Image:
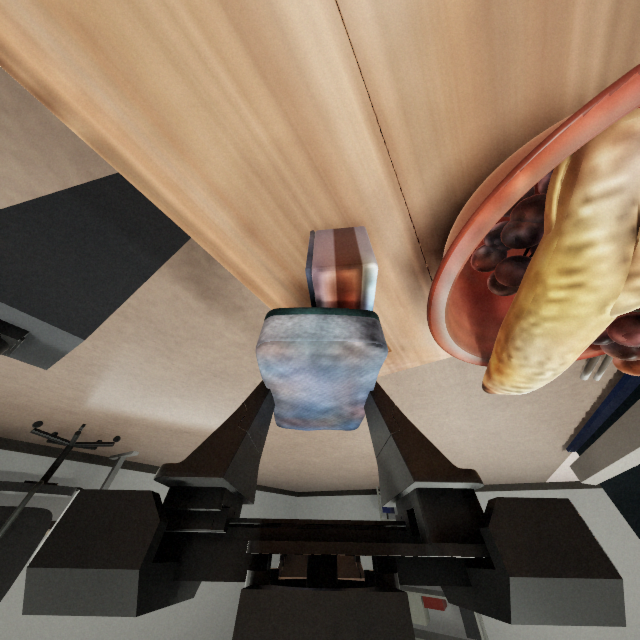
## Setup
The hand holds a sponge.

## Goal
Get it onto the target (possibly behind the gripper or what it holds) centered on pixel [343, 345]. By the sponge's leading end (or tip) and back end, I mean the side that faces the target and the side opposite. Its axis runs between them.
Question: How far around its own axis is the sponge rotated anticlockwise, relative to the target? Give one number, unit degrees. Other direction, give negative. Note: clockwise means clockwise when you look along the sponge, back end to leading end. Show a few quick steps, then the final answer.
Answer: Across its leading end, its midline runs from (274, 362) to (365, 364)
Matched to the target, that would run from (275, 366) to (366, 361)
So it's rolled about 7° clockwise
Final answer: -7
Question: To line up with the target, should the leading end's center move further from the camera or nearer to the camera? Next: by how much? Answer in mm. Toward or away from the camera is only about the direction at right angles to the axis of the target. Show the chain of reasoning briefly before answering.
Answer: Leading end at (320, 363), target at (343, 345)
Gap along the axis ≈ 14.6 mm
Pushed straight on, it lands at (320, 347)
Its miss has a component of 1.9 px further from the camera
Scale that way ≈ 0.79 px/mm
Offset = 1.9 / 0.79 = 2.4 mm
Final answer: nearer, 2.4 mm
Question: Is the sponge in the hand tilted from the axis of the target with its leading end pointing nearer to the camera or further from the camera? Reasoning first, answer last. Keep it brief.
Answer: If it were straight, the sponge would be seen about 58° from end-on
It's seen about 54° from end-on
Its back end leans 58 - 54 = 4° nearer to the camera, so its leading end points further from the camera
Final answer: further
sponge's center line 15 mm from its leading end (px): (319, 382)
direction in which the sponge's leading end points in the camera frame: [0.01, -0.67, 0.74]
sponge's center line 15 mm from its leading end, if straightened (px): (319, 382)
